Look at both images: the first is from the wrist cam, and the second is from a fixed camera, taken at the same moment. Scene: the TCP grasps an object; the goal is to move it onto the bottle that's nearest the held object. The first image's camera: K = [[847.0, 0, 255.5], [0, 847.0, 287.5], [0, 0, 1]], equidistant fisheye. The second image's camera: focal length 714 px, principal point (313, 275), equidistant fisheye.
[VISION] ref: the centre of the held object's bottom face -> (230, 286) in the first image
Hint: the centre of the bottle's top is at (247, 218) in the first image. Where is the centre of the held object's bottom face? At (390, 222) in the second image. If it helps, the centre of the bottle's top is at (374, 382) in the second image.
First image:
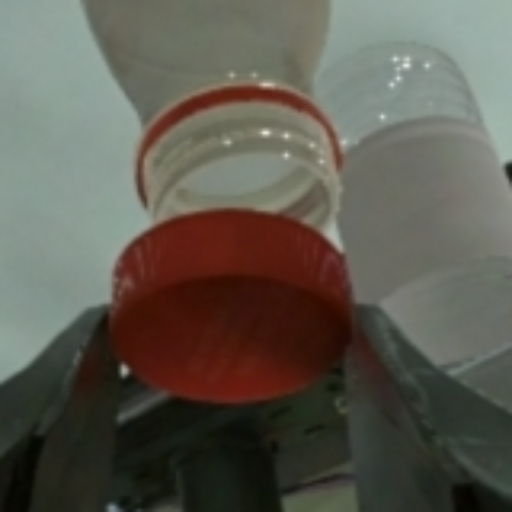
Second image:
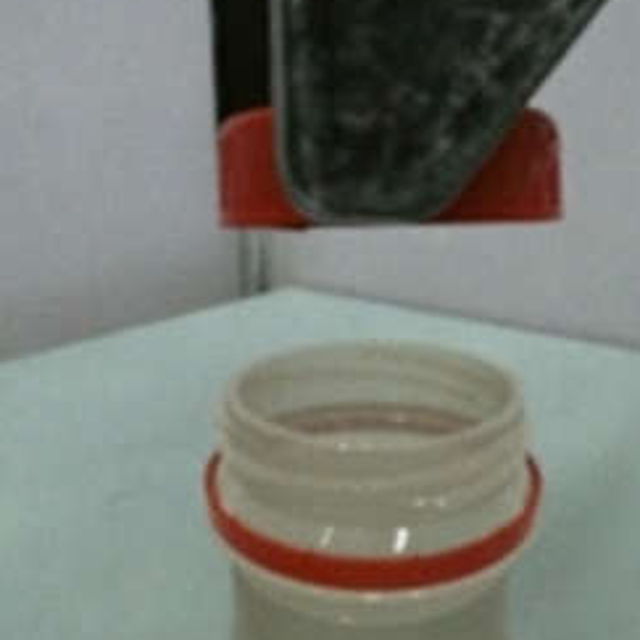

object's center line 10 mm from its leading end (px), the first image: (231, 336)
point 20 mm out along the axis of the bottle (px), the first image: (264, 306)
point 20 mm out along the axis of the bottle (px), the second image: (376, 207)
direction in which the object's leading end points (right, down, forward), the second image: [0.03, 1.00, 0.09]
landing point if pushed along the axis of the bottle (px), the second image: (389, 364)
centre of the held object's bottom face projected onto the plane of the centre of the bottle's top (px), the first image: (217, 209)

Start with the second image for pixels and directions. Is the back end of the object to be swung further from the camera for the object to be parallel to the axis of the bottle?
no

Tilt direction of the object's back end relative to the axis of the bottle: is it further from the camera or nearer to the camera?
further

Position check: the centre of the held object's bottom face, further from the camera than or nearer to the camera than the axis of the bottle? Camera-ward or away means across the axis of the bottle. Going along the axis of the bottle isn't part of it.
further

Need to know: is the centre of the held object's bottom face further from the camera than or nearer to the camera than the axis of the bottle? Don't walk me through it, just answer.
further

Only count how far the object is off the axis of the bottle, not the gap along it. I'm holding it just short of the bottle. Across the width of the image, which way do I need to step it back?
To the left.

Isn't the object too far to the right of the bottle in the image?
Yes

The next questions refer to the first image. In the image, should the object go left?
No

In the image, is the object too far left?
Yes
